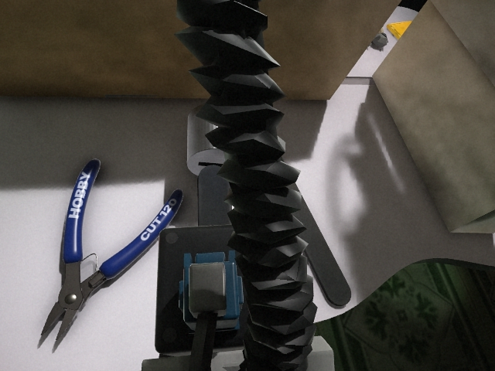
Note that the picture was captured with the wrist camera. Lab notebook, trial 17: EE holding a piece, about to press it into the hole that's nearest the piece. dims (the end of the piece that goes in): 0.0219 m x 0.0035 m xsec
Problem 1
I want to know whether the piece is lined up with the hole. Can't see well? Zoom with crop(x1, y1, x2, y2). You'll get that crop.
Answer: crop(160, 100, 280, 220)
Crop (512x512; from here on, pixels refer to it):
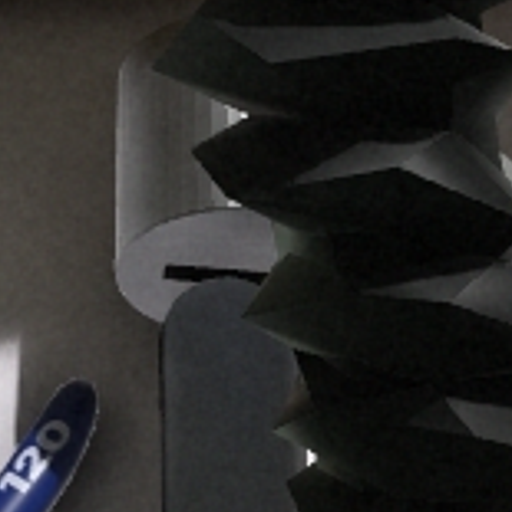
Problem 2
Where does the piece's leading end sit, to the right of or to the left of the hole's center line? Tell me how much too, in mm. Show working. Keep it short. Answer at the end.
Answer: Leading end at (229, 281), hole at (232, 277)
Gap along the axis ≈ 8.0 mm
Pushed straight in, it lands at (227, 239)
Its miss has a component of 3.5 px left
Scale that way ≈ 6.11 px/mm
Offset = 3.5 / 6.11 = 0.6 mm
=> Left, 0.6 mm
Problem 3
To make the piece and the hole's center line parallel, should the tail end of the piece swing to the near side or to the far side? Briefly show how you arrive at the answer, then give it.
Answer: If it were straight, the piece would be seen about 57° from end-on
It's seen about 65° from end-on
Its tail end leans 65 - 57 = 8° to the far side, so its leading end points to the near side
=> Near side
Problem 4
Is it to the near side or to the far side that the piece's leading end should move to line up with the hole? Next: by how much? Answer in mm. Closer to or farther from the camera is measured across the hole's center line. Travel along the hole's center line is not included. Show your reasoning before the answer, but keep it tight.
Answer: Leading end at (229, 281), hole at (232, 277)
Gap along the axis ≈ 8.0 mm
Pushed straight in, it lands at (227, 239)
Its miss has a component of 37.6 px to the near side
Scale that way ≈ 3.38 px/mm
Offset = 37.6 / 3.38 = 11.1 mm
=> Far side, 11.1 mm
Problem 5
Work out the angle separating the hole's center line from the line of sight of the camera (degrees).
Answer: 57°
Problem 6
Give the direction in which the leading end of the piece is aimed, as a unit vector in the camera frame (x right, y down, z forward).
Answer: [-0.06, -0.93, 0.37]
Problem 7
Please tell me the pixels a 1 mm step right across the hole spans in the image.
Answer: 6.0
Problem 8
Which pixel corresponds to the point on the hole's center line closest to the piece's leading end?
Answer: (233, 317)
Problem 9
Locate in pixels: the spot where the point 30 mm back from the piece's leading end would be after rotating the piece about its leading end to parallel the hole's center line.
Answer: (234, 450)
